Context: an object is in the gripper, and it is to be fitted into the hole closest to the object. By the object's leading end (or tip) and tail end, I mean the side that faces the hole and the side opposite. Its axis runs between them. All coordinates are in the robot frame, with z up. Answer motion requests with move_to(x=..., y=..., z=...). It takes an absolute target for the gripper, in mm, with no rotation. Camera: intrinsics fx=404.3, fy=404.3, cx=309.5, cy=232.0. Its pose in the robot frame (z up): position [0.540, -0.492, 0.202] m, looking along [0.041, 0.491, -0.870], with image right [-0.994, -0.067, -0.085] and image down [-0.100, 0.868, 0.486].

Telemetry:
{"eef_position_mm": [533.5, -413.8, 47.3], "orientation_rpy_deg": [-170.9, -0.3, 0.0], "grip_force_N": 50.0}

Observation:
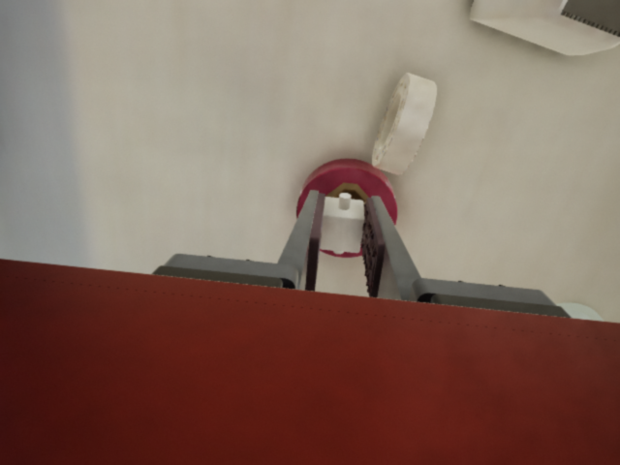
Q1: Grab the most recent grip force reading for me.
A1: 50.0 N
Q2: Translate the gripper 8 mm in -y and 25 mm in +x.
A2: move_to(x=558.5, y=-421.8, z=47.3)
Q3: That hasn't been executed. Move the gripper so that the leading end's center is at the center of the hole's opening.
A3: move_to(x=530.3, y=-400.5, z=21.8)
